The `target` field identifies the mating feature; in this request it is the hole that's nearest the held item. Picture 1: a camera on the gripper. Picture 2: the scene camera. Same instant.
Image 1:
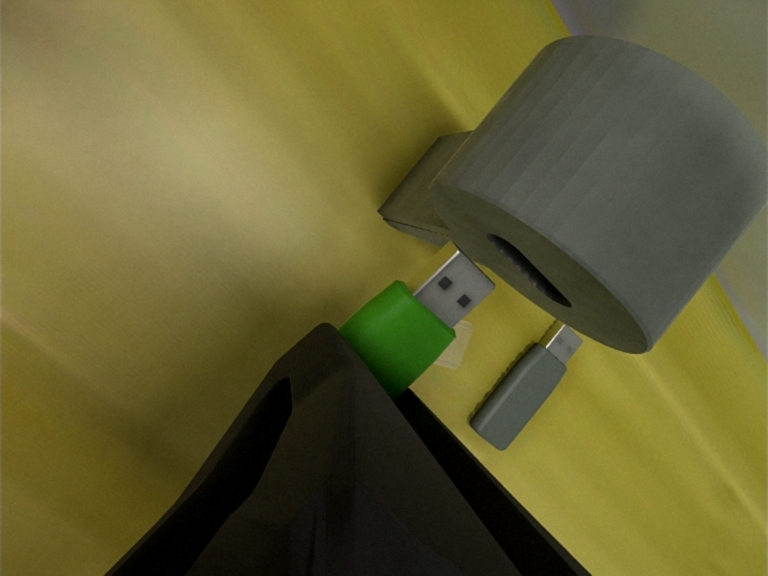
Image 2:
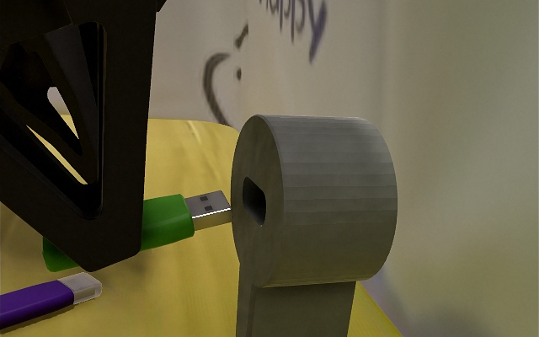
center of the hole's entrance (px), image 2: [253, 200]
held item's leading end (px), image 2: [227, 205]
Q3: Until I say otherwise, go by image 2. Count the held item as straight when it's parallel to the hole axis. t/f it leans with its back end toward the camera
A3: false
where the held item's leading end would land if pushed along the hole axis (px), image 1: [492, 241]
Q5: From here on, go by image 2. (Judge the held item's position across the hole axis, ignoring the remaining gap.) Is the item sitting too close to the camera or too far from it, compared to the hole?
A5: Too far
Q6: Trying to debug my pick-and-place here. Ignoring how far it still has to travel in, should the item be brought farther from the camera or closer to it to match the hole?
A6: Closer
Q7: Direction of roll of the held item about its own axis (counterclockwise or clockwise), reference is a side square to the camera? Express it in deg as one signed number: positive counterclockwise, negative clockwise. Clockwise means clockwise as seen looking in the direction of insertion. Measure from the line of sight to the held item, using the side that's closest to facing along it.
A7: -31
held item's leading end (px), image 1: [474, 263]
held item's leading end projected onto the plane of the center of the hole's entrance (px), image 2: [244, 204]
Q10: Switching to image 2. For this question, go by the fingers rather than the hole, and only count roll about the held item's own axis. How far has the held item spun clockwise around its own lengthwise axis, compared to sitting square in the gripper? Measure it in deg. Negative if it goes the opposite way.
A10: 9
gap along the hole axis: 5 mm
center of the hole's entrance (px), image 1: [529, 271]
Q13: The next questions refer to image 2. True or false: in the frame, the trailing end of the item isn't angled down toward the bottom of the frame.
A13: False
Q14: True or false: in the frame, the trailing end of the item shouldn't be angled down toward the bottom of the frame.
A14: True
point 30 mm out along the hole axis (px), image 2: [143, 202]
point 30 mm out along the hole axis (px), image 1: [423, 401]
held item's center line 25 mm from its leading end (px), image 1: [376, 355]
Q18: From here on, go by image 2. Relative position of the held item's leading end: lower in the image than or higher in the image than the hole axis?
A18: lower
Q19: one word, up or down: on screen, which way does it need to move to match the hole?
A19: up
